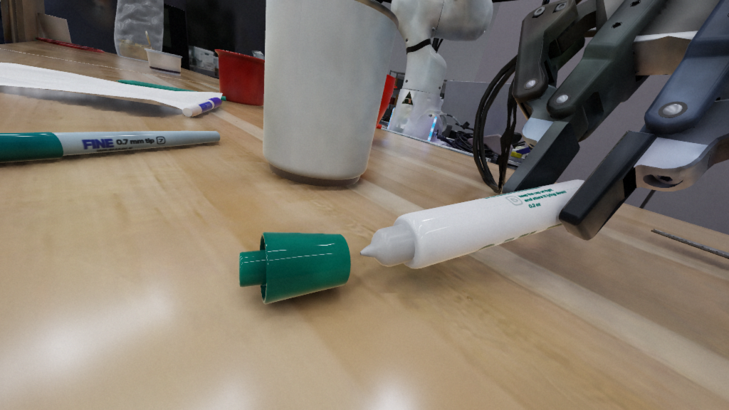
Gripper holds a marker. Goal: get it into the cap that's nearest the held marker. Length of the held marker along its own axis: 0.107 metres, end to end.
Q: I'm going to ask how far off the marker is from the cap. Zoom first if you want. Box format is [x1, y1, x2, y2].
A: [310, 160, 490, 340]
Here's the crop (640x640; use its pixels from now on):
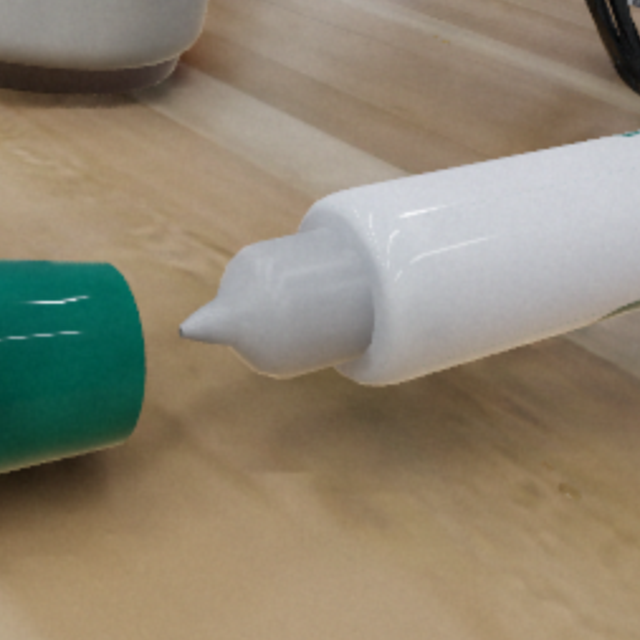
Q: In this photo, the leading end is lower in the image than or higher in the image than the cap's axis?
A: higher
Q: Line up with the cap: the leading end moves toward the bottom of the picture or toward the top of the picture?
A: down
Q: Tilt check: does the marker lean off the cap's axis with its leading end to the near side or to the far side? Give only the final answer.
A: far side
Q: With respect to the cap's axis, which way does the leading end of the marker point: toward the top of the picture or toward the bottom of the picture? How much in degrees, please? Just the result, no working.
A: down, 7.8 degrees
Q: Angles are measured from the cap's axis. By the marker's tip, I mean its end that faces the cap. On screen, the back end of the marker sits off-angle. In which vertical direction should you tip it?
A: Down
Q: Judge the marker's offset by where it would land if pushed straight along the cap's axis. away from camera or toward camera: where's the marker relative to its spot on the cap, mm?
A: toward camera, 4.6 mm
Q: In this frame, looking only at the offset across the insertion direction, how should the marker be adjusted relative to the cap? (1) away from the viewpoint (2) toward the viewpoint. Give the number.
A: 1
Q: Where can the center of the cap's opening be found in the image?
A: (110, 351)
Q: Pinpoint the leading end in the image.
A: (180, 332)
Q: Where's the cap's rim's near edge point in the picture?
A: (142, 348)
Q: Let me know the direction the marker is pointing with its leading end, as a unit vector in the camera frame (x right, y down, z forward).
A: [-0.91, 0.16, -0.38]
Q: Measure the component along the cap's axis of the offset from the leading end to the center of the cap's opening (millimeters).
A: 4.5 mm
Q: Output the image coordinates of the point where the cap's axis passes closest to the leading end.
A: (158, 346)
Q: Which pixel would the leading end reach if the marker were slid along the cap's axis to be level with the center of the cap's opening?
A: (130, 337)
